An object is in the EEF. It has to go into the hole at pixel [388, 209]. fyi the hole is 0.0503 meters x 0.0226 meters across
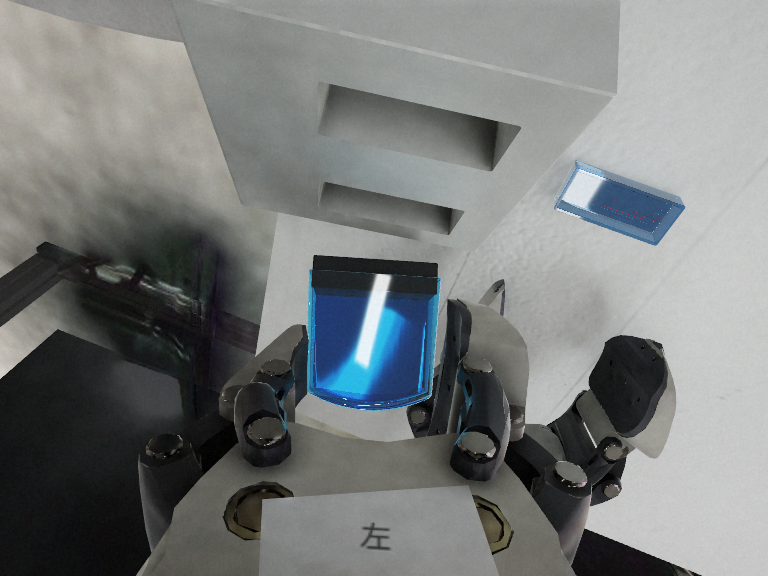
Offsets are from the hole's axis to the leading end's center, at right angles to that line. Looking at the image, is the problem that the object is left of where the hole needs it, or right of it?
It's left of it.
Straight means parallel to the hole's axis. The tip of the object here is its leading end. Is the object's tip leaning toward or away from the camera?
It's leaning toward the camera.
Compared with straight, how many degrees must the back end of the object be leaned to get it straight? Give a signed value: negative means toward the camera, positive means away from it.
-5°
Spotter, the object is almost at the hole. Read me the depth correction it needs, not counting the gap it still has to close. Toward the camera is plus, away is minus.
+21.3 mm
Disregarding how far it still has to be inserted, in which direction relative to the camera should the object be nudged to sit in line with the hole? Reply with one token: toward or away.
toward
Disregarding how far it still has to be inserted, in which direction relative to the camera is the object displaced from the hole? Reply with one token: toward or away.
away
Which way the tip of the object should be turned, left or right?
It should be turned to the right.
